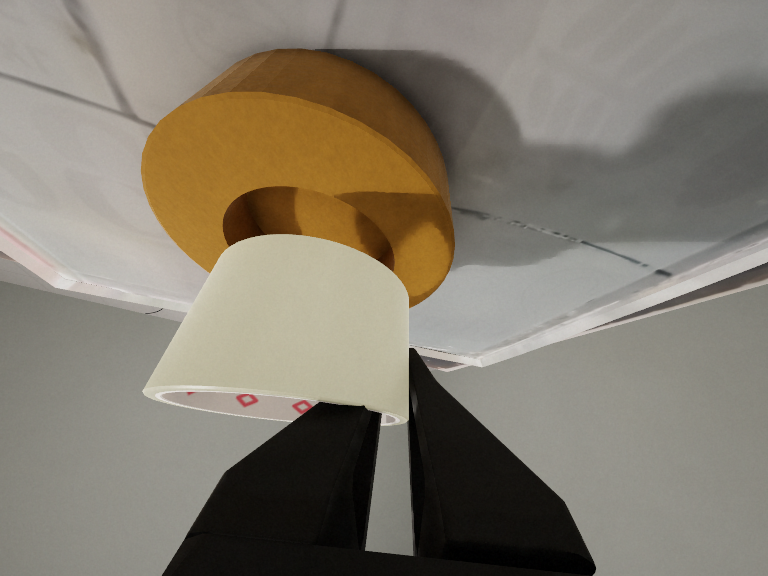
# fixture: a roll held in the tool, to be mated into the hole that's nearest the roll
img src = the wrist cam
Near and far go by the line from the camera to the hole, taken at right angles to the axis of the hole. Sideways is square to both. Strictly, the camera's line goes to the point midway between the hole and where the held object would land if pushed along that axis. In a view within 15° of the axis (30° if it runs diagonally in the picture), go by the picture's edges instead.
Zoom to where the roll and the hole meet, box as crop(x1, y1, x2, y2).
crop(170, 160, 520, 510)
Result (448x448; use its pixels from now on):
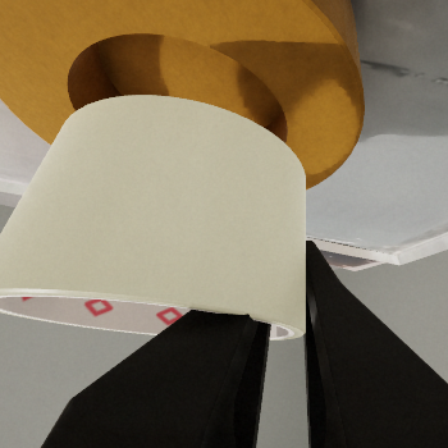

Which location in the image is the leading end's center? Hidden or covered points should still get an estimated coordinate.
(190, 179)

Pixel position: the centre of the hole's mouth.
(183, 127)

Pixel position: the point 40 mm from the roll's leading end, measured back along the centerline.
(162, 294)

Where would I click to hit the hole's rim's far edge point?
(172, 175)

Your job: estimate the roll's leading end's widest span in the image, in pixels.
250 px

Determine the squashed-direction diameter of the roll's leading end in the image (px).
121 px

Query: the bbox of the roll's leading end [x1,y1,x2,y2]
[60, 94, 305, 224]

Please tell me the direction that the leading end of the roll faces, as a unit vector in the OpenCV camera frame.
[0.06, -0.83, 0.55]

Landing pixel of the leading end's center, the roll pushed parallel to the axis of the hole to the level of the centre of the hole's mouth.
(203, 127)

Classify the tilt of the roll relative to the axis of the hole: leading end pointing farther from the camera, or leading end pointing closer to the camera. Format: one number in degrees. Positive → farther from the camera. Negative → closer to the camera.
0

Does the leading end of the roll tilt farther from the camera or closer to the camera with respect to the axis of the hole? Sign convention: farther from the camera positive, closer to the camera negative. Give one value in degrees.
0

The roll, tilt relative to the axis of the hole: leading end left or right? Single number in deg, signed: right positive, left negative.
-1

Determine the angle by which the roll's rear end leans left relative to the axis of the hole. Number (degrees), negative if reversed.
-1

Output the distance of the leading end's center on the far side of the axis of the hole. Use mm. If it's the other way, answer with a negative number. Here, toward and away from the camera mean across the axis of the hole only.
-3.8

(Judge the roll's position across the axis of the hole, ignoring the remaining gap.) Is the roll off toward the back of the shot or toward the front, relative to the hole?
Toward the front
